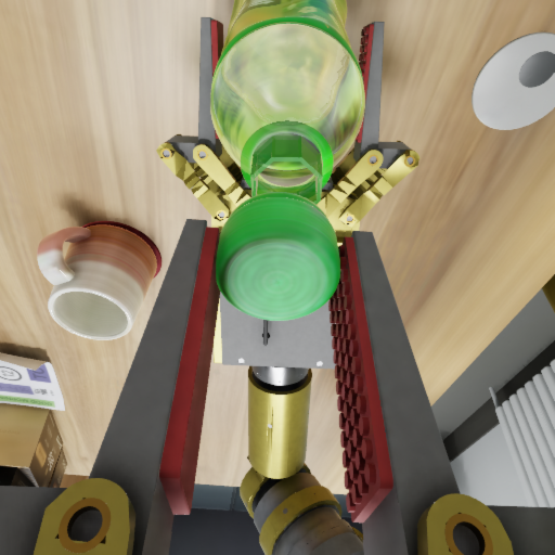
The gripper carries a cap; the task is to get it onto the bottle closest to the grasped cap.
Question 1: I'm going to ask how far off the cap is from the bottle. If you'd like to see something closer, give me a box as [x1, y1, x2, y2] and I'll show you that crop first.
[150, 50, 440, 340]
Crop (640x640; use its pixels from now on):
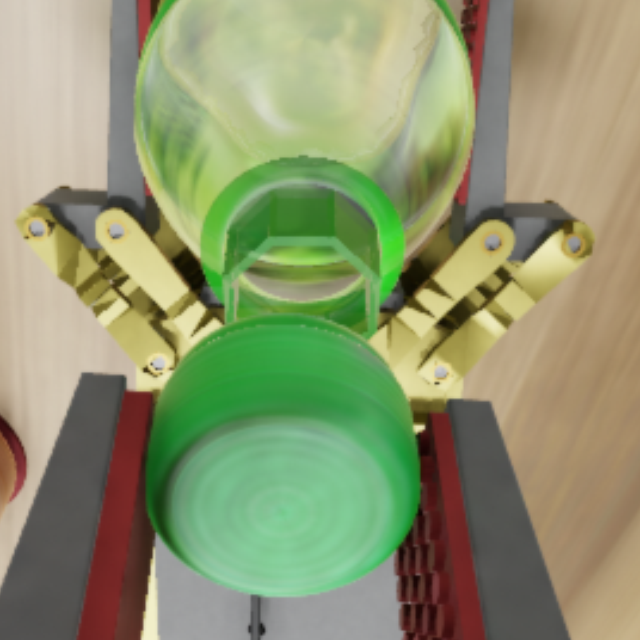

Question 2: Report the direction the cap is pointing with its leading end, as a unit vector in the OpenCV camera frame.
[0.01, -0.66, 0.75]

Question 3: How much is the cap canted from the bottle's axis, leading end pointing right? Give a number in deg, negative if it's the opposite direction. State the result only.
-1

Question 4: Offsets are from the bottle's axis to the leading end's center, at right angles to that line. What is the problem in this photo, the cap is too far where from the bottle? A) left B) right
A

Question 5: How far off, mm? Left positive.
2.2 mm

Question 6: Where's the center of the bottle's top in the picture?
[301, 306]

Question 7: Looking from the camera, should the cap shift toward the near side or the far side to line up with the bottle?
Far side

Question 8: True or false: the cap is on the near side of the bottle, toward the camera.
True

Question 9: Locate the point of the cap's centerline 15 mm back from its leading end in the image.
[281, 499]

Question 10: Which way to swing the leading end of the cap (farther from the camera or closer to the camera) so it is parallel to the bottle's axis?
closer

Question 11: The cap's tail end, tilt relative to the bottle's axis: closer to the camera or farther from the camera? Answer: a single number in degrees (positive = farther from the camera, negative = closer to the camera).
-6

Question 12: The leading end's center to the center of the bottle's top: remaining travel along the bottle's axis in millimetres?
32.5 mm

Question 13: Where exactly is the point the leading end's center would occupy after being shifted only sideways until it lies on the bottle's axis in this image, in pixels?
[299, 460]
